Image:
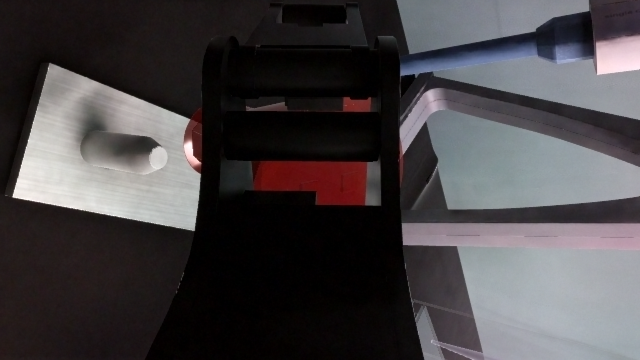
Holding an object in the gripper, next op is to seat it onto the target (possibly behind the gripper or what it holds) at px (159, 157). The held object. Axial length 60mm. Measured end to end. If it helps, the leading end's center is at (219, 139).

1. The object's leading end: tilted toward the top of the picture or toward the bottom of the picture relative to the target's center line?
up

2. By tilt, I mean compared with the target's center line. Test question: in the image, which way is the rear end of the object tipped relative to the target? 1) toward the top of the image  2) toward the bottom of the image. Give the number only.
2

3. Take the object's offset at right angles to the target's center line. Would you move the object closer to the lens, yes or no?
Yes

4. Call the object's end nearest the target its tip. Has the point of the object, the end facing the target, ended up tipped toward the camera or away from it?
Away from it

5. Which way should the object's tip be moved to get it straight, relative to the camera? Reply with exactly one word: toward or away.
toward
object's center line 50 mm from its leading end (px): (311, 179)
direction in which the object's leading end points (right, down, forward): [-0.63, -0.27, 0.73]
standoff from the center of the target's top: 24.9 mm
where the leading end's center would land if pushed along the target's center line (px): (170, 133)
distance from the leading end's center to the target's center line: 9.8 mm
